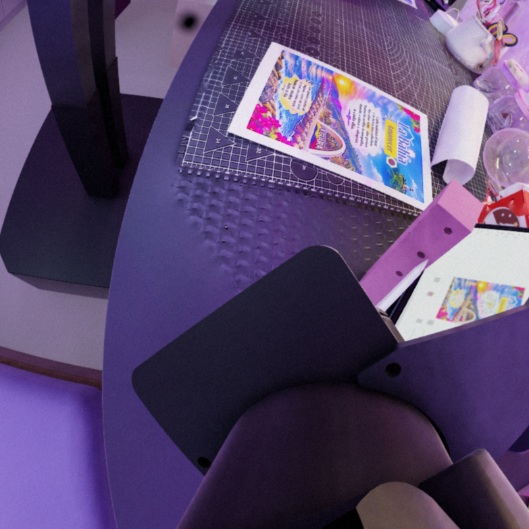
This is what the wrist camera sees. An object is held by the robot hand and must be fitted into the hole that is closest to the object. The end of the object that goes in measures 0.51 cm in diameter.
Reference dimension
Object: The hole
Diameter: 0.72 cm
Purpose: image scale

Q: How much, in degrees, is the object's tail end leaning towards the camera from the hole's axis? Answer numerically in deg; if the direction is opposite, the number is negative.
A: 11

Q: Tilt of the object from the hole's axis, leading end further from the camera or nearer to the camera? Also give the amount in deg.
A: Further, 11 deg

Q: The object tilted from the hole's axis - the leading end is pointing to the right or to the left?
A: Right

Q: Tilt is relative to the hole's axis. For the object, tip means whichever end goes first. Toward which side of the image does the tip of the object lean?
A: Right
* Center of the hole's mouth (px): [420, 254]
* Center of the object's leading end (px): [428, 259]
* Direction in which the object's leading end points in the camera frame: [0.63, -0.46, 0.63]
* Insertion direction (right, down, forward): [0.55, -0.66, 0.52]
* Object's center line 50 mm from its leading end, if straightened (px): [399, 306]
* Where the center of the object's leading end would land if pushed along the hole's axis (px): [428, 258]
